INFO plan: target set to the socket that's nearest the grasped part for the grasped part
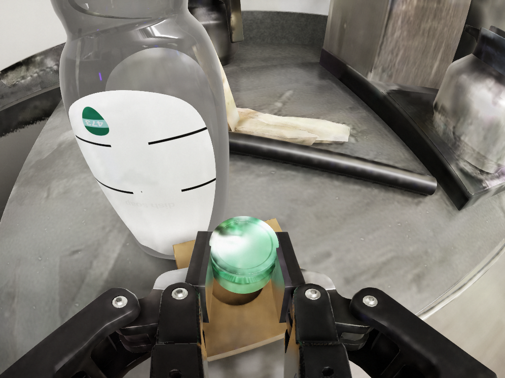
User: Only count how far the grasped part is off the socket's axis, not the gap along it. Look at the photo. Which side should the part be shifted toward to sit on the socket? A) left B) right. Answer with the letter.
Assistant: A
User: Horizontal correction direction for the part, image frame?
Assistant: left
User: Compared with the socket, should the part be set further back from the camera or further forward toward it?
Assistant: Further back
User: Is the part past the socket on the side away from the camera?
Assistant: No
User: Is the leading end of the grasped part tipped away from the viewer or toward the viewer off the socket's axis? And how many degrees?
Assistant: toward, 2.7°
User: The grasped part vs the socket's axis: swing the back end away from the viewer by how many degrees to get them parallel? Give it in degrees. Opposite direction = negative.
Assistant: -2.7
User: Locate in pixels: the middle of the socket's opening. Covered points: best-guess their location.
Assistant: (235, 278)
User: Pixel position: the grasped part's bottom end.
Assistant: (242, 264)
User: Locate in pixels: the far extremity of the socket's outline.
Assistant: (235, 253)
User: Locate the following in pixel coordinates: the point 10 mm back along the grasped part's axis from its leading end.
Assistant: (243, 254)
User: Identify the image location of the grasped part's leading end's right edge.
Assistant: (274, 264)
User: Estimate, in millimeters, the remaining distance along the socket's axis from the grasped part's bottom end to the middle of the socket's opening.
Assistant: 25 mm
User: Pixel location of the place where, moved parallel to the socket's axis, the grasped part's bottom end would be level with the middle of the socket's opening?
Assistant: (242, 282)
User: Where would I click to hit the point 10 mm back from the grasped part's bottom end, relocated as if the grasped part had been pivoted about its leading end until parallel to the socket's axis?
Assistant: (242, 255)
